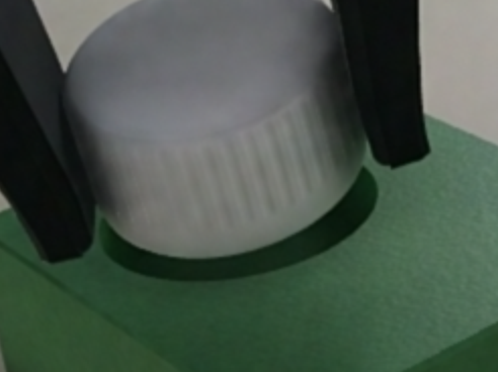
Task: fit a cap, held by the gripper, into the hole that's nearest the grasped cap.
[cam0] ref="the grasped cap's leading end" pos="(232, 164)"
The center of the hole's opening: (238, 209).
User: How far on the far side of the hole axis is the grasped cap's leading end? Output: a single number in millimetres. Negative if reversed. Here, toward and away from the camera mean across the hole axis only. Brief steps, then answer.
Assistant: Bottom at (232, 164), hole at (238, 209)
Gap along the axis ≈ 9.8 mm
Pushed straight in, it lands at (244, 230)
Its miss has a component of 22.4 px towards the camera
Scale that way ≈ 3.46 px/mm
Offset = 22.4 / 3.46 = 6.5 mm
Final answer: -6.5

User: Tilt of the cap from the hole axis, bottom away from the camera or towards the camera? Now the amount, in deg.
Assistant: 13° away

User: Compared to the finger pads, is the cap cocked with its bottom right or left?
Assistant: left

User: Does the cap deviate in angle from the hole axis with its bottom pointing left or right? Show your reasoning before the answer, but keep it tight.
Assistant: Bottom at (232, 164)
10 mm back along its center line: (213, 104)
If it were straight, that would be at (219, 94)
The difference has a component of 7.1 px left
At about 7.94 px/mm, that's 7.1 / 7.94 = 0.9 mm
Its upper end leans asin(0.9 / 10) = 5° that way, so its bottom points right
Final answer: right
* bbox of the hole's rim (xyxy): [98, 145, 377, 281]
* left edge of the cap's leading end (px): (97, 199)
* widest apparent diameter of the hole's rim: 283 px
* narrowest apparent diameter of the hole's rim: 128 px
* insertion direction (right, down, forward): [0.14, 0.89, 0.43]
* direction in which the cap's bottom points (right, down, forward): [0.19, 0.76, 0.62]
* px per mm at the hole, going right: 7.5
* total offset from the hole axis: 6.5 mm
